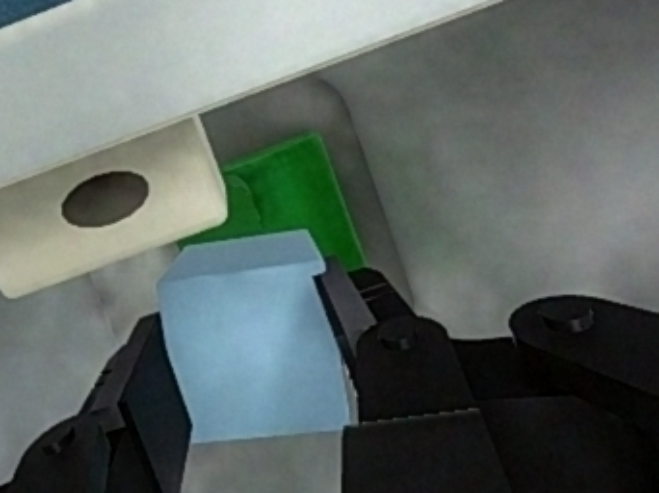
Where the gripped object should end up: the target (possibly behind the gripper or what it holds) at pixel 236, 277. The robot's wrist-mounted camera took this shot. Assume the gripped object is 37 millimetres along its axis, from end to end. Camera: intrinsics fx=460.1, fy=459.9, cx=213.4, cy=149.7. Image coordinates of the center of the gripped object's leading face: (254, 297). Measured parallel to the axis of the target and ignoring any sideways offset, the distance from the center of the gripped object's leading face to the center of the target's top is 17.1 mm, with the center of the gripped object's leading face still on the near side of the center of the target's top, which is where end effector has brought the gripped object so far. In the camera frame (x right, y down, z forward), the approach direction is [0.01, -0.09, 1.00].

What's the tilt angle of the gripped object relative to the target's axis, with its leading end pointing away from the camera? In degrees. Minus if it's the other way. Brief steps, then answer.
Leading end at (254, 297)
30 mm back along its center line: (252, 340)
If it were straight, that would be at (264, 351)
The difference has a component of 11.8 px closer to the camera
At about 4.28 px/mm, that's 11.8 / 4.28 = 2.8 mm
Its back end leans asin(2.8 / 30) = 5° that way, so its leading end points farther from the camera
Final answer: 5
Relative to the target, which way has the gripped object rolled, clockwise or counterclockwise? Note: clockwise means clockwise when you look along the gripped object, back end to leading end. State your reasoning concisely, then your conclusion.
Across its leading end, its midline runs from (193, 304) to (317, 289)
Matched to the target, that would run from (197, 316) to (314, 277)
So it's rolled about 11° clockwise
Final answer: clockwise
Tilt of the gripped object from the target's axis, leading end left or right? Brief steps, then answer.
Leading end at (254, 297)
30 mm back along its center line: (252, 340)
If it were straight, that would be at (264, 351)
The difference has a component of 11.1 px left
At about 4.46 px/mm, that's 11.1 / 4.46 = 2.5 mm
Its back end leans asin(2.5 / 30) = 5° that way, so its leading end points right
Final answer: right
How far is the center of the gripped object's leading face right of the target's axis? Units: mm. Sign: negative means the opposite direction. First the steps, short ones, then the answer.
Leading end at (254, 297), target at (236, 277)
Gap along the axis ≈ 17.1 mm
Pushed straight on, it lands at (250, 276)
Its miss has a component of 14.8 px right
Scale that way ≈ 3.06 px/mm
Offset = 14.8 / 3.06 = 4.8 mm
Final answer: 4.8
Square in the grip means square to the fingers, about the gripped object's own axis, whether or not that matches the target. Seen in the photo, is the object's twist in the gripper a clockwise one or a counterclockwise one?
It's a clockwise twist.
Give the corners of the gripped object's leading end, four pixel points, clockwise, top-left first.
(184, 245), (307, 228), (327, 350), (203, 364)
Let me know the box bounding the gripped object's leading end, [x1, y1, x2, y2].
[184, 228, 327, 364]
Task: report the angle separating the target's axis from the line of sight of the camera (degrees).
20°
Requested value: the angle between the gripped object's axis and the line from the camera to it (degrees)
18°
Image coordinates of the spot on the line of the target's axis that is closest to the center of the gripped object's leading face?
(238, 298)
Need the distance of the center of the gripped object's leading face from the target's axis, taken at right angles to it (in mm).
4.8 mm
